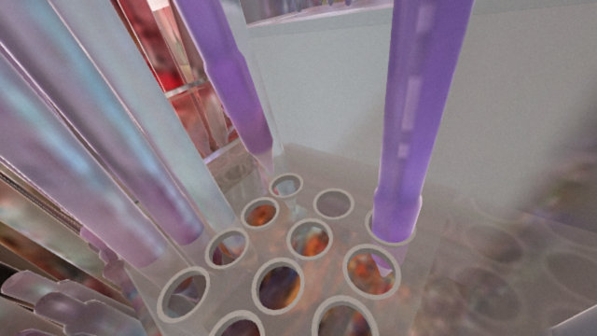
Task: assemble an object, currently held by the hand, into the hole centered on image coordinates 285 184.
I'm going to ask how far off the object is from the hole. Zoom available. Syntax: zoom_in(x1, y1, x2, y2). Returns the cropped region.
zoom_in(200, 90, 330, 220)
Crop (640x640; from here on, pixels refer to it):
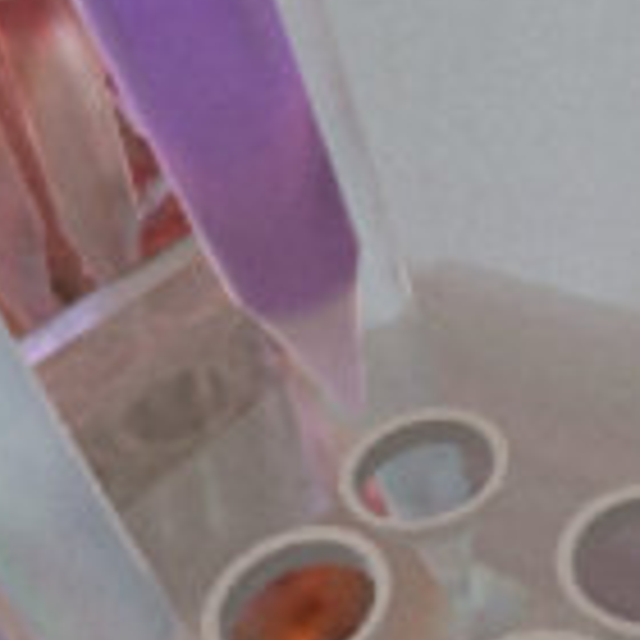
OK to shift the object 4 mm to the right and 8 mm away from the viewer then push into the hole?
No. That move goes the wrong way. Tilt the object's top 4° to the right and 4° away from the viewer, pivoting on its leading end. Move the object 4 mm to the right and 8 mm toward the viewer. Then slide it straight in.
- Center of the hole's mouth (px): (423, 465)
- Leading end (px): (358, 414)
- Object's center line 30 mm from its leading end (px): (219, 96)
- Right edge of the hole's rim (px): (492, 443)
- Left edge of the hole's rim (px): (352, 486)
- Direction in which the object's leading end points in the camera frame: [0.22, 0.70, 0.68]
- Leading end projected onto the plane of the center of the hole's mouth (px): (360, 421)
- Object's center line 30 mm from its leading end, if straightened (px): (248, 74)
